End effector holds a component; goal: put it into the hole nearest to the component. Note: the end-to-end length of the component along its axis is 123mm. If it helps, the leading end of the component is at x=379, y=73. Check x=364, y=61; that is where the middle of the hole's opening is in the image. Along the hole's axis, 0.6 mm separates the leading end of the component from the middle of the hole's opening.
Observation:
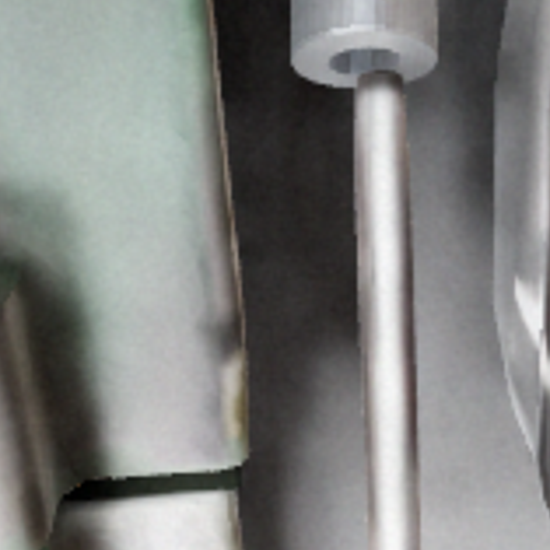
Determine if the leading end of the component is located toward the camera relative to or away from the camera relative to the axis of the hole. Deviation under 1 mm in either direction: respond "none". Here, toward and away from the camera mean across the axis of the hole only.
Away
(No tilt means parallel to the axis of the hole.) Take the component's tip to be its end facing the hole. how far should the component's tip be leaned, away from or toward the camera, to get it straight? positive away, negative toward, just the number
+8°
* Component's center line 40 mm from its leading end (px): x=389, y=450
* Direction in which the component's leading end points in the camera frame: [-0.03, -0.99, -0.15]
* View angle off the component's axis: 75°
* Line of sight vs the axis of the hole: 66°
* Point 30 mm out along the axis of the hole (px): x=370, y=345
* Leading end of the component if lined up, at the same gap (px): x=364, y=67
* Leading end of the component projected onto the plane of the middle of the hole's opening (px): x=379, y=67
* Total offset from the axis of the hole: 2.4 mm
